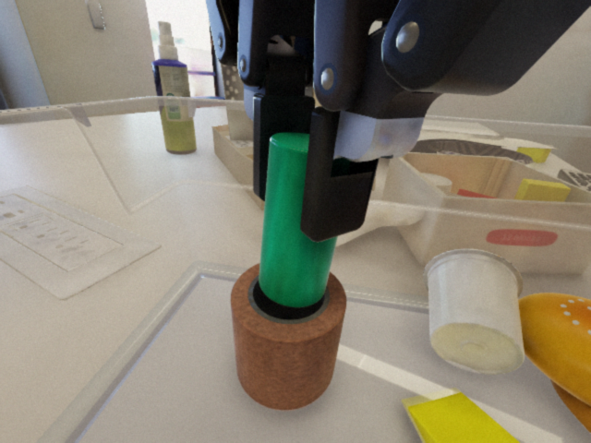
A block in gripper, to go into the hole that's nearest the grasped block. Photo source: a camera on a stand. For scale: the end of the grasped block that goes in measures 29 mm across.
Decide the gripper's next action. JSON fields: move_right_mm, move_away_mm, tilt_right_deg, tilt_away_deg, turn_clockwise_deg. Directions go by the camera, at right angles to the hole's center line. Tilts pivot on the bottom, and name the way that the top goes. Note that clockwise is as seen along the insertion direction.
{"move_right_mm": -1.0, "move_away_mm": -1.8, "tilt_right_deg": -5, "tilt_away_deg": -1, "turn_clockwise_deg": 0}
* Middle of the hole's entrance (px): (289, 291)
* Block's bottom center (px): (291, 283)
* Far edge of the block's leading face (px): (292, 263)
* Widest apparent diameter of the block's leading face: 67 px
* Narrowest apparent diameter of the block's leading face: 45 px
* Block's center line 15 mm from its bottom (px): (297, 254)
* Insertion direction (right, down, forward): [-0.05, 0.88, 0.48]
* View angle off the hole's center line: 47.0°
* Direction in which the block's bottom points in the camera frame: [-0.14, 0.88, 0.46]
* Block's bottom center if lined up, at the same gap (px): (289, 286)
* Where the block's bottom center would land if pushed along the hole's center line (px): (291, 288)
